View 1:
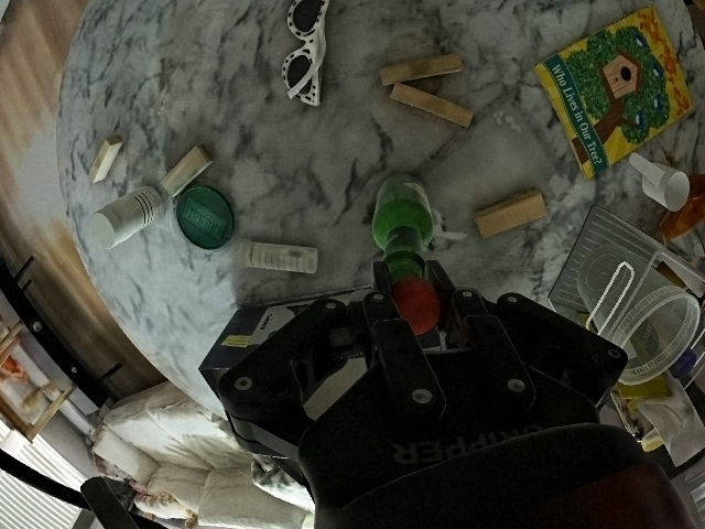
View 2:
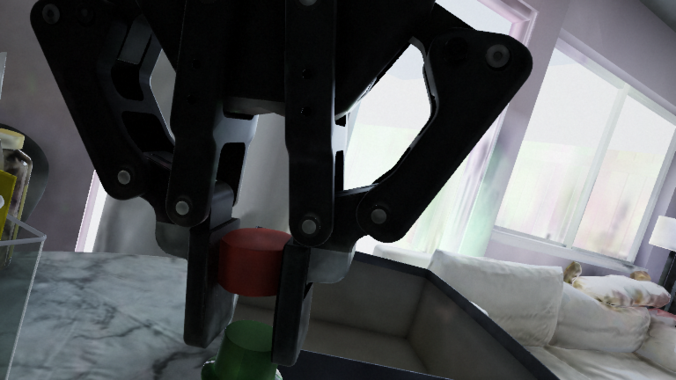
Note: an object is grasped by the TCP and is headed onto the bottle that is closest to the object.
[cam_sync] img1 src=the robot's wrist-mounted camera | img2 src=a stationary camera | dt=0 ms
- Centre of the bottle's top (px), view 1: (403, 286)
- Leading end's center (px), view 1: (410, 298)
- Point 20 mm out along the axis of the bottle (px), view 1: (403, 308)
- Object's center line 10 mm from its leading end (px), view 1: (414, 309)
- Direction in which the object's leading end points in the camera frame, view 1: [-0.02, -0.38, 0.92]
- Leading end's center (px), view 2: (256, 280)
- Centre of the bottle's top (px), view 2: (254, 334)
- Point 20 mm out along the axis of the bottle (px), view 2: (270, 280)
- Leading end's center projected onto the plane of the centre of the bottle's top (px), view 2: (239, 340)
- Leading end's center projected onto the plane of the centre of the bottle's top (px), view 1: (410, 276)
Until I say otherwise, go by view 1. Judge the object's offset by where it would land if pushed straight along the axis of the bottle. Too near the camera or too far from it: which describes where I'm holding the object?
Too near the camera.
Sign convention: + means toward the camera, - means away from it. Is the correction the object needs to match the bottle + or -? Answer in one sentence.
The correction is -.
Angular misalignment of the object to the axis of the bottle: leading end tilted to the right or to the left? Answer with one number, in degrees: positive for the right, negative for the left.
-10
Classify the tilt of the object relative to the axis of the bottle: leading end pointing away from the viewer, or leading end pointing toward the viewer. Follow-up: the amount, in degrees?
6° away
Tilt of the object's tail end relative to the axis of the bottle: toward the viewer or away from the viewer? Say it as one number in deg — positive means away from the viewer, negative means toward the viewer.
-6
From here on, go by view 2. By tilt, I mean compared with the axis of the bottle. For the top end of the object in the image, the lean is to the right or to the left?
left
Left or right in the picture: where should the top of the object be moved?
Right
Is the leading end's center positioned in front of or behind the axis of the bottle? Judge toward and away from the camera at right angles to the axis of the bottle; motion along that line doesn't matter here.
In front
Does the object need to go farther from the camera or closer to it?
Farther from the camera, by 6 mm.
